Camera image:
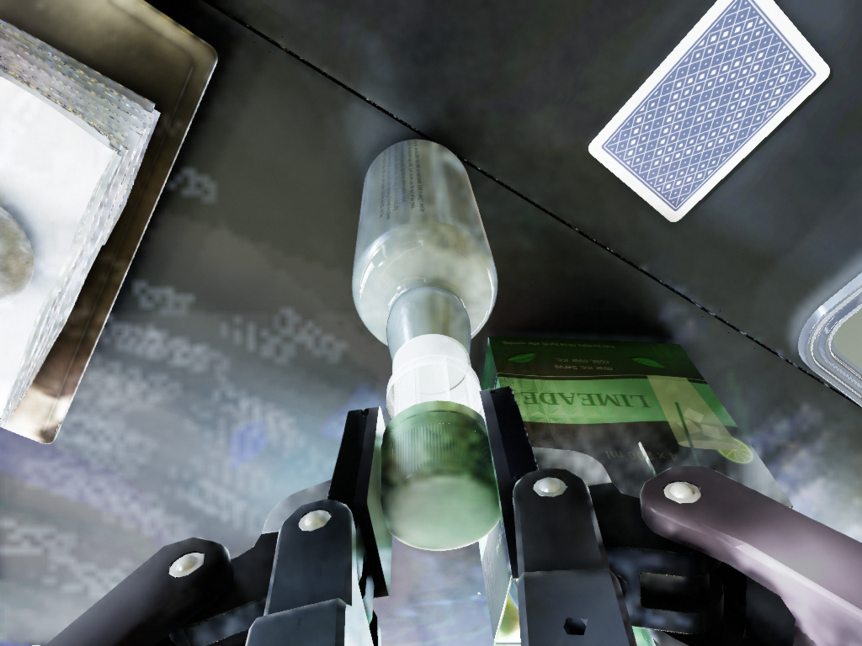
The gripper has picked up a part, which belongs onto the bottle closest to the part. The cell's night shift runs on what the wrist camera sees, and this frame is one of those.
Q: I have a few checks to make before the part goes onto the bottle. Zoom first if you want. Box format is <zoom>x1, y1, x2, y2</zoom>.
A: <zoom>330, 330, 540, 540</zoom>
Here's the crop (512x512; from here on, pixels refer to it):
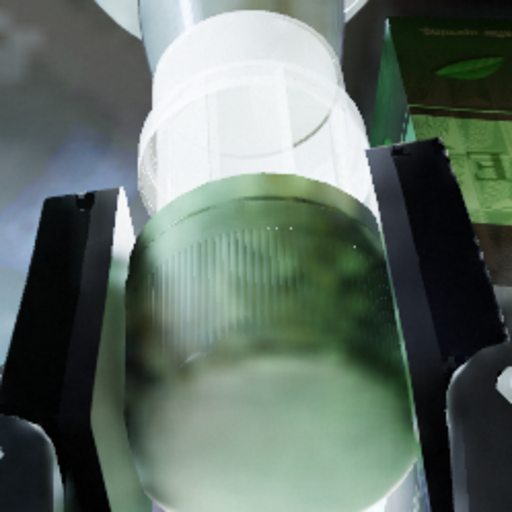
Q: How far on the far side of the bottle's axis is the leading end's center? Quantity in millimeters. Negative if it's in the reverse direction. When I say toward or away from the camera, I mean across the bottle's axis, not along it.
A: -2
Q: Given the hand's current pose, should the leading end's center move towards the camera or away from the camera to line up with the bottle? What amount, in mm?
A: 2 mm away
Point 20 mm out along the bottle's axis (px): (275, 414)
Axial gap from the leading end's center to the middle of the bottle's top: 5 mm
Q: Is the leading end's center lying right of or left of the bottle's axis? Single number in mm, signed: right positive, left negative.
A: 0
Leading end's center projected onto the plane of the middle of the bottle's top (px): (258, 235)
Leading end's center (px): (261, 272)
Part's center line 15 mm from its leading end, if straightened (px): (271, 401)
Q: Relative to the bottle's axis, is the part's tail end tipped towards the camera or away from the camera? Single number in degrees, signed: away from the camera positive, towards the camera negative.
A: -1
